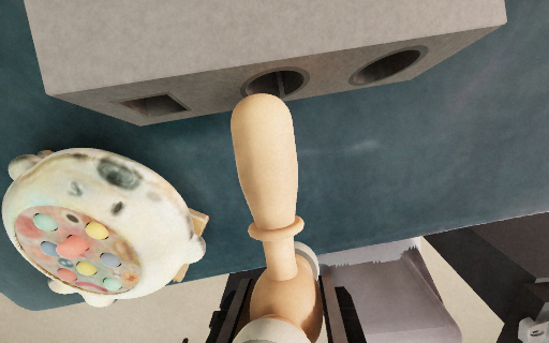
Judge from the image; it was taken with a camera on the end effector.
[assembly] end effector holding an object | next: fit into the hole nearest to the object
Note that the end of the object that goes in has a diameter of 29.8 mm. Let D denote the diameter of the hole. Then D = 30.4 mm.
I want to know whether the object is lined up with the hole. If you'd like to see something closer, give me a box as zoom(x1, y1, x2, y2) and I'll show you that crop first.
zoom(90, 0, 400, 310)
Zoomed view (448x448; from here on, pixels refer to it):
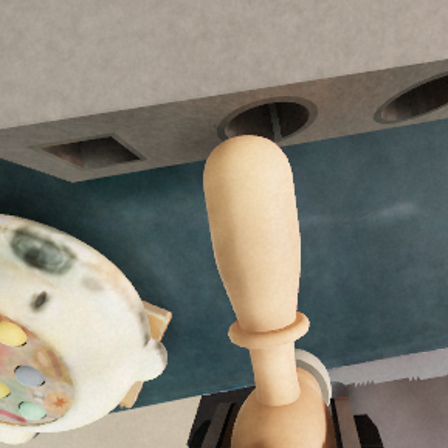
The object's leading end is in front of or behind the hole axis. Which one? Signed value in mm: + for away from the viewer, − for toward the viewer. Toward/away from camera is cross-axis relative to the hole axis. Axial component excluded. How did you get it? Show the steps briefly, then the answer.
Leading end at [242, 140], hole at [267, 126]
Gap along the axis ≈ 5.8 mm
Pushed straight in, it lands at [239, 123]
Its miss has a component of 8.4 px toward the viewer
Scale that way ≈ 1.29 px/mm
Offset = 8.4 / 1.29 = 6.5 mm
=> -6.5
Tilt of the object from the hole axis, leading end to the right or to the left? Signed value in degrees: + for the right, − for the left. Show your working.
Leading end at [242, 140]
50 mm back along its center line: [263, 286]
If it were straight, that would be at [270, 285]
The difference has a component of 7.6 px to the left
At about 2.89 px/mm, that's 7.6 / 2.89 = 2.6 mm
Its tail end leans asin(2.6 / 50) = 3° that way, so its leading end points to the right
=> 3
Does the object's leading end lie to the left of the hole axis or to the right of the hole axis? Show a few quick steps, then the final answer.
Leading end at [242, 140], hole at [267, 126]
Gap along the axis ≈ 5.8 mm
Pushed straight in, it lands at [239, 123]
Its miss has a component of 27.0 px to the left
Scale that way ≈ 2.87 px/mm
Offset = 27.0 / 2.87 = 9.4 mm
=> Left
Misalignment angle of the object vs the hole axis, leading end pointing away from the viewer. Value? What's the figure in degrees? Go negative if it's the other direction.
0
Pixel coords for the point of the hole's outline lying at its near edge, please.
[265, 103]
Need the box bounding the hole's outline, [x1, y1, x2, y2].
[225, 102, 309, 143]
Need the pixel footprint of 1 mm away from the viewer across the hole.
1.2
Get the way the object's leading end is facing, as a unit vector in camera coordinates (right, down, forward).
[-0.14, -0.99, -0.04]
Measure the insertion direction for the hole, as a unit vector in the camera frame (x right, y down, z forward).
[-0.19, -0.98, -0.04]
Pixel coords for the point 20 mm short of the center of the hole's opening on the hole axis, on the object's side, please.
[277, 181]
